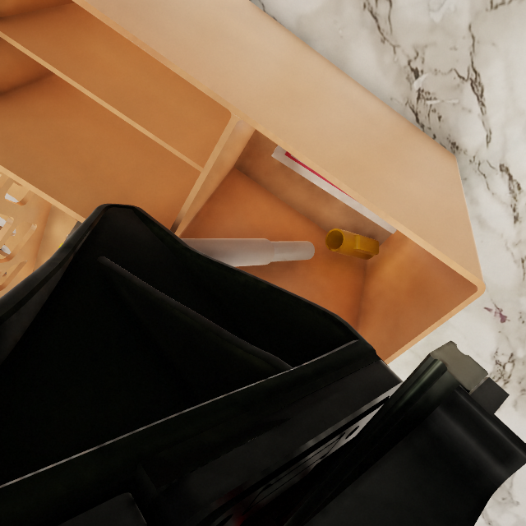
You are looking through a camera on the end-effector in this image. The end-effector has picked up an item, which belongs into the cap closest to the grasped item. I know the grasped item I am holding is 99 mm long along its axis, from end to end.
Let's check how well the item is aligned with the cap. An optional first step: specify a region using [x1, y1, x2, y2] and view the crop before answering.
[230, 180, 360, 310]
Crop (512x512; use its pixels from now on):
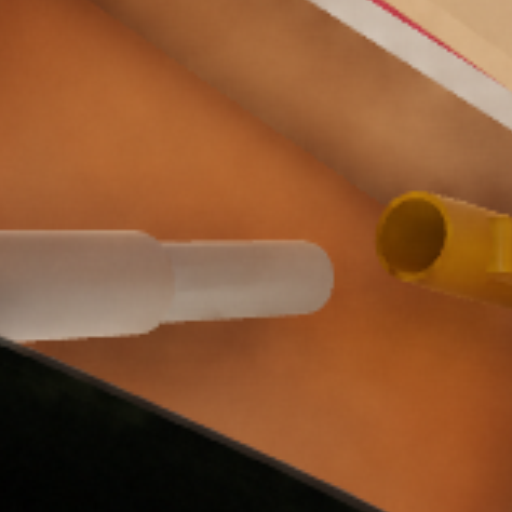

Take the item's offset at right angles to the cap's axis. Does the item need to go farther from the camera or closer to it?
Closer to the camera, by 3 mm.

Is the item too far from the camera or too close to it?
Too far from the camera, by 3 mm.

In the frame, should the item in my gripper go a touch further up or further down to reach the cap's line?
up

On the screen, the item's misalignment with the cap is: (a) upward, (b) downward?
(b) downward

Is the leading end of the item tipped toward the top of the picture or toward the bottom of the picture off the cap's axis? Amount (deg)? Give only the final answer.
up, 9°

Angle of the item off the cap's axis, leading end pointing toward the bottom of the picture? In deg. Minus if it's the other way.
-9
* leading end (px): (304, 277)
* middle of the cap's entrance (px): (412, 236)
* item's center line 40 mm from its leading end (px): (27, 285)
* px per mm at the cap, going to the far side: 7.8
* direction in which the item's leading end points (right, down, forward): [0.68, -0.04, 0.74]
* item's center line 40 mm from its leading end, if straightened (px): (35, 216)
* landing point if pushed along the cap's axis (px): (370, 292)
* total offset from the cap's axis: 0.008 m
